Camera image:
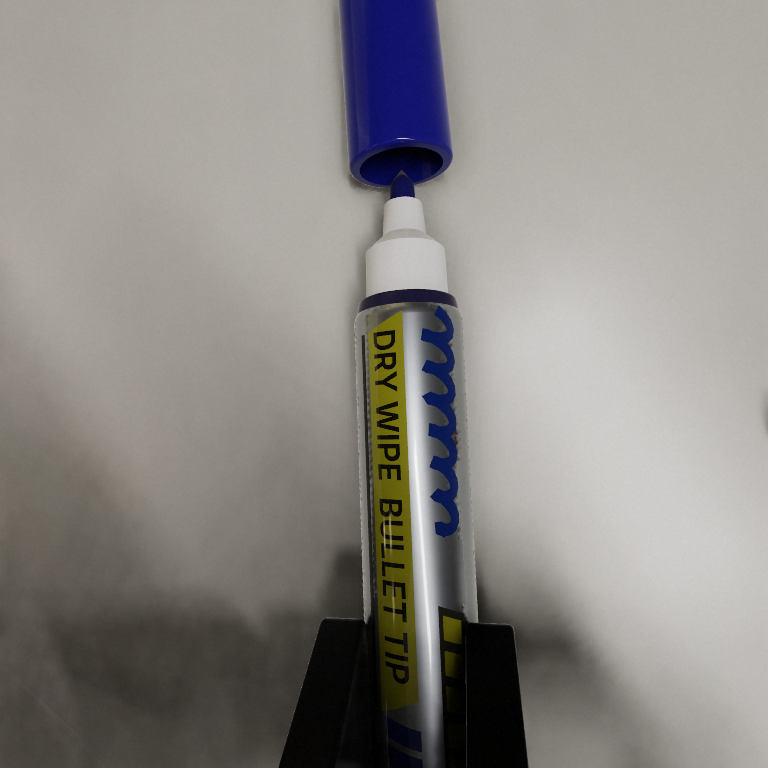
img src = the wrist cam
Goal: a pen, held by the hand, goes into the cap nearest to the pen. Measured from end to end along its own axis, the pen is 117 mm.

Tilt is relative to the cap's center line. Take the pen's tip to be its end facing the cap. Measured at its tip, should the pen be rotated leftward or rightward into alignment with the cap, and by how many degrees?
Leftward, 2°
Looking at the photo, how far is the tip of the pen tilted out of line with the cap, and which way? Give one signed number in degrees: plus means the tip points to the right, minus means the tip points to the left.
2°
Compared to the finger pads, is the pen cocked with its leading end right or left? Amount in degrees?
right, 1 degree
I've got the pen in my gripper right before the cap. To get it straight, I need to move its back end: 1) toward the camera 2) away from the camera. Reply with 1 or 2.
2
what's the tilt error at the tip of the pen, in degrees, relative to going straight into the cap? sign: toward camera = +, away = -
-7°
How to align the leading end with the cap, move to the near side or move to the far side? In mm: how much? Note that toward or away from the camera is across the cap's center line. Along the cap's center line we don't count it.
0 mm
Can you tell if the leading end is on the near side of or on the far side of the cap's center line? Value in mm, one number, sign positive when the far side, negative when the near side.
0
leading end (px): (401, 169)
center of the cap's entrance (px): (401, 167)
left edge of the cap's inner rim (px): (359, 173)
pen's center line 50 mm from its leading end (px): (413, 441)
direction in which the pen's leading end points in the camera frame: [-0.04, -1.00, 0.07]
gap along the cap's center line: 0 mm
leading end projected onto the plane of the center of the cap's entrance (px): (401, 168)
